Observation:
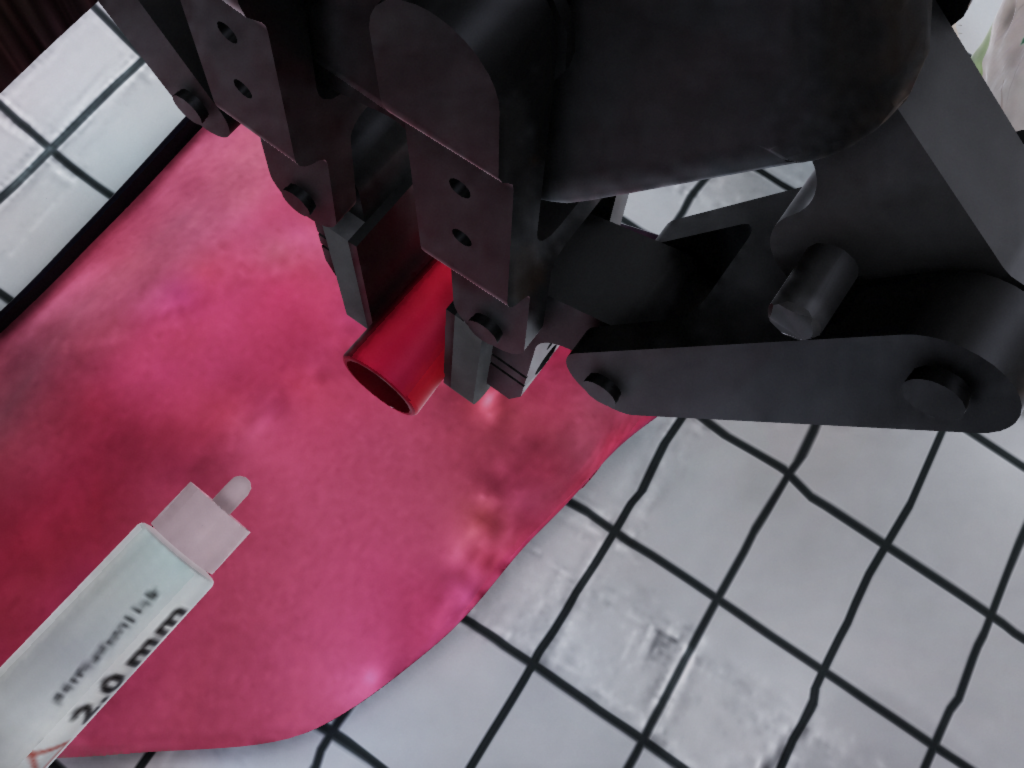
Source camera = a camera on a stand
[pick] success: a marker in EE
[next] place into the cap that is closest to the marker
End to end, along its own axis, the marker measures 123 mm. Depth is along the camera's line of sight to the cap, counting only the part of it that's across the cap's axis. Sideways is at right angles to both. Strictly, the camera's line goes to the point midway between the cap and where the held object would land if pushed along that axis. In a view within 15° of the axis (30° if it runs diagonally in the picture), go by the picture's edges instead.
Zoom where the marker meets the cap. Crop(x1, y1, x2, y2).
crop(0, 120, 600, 720)
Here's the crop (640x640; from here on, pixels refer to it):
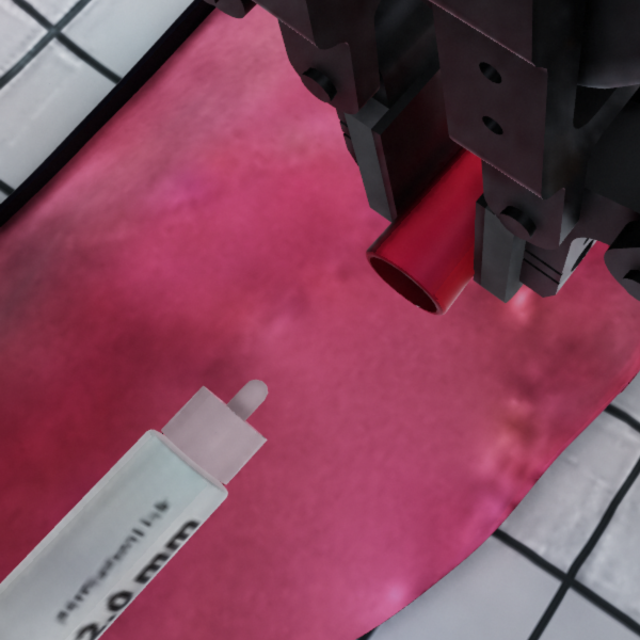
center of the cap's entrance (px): [403, 285]
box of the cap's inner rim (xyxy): [369, 257, 436, 312]
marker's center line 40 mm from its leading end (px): [61, 598]
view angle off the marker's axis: 89°
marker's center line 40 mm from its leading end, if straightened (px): [71, 608]
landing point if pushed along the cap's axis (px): [372, 255]
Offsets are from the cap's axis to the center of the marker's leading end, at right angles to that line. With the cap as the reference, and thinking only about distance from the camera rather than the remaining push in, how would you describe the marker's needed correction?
Further from the camera
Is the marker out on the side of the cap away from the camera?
No
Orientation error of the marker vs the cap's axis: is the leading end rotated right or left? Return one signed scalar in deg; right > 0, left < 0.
+3
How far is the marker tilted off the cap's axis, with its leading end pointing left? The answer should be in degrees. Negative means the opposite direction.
-3
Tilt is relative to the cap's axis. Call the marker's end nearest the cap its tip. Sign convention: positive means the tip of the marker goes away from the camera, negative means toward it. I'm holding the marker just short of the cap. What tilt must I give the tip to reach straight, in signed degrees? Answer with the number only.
2
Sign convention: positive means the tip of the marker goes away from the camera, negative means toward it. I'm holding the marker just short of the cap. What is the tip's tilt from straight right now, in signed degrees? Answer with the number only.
-2
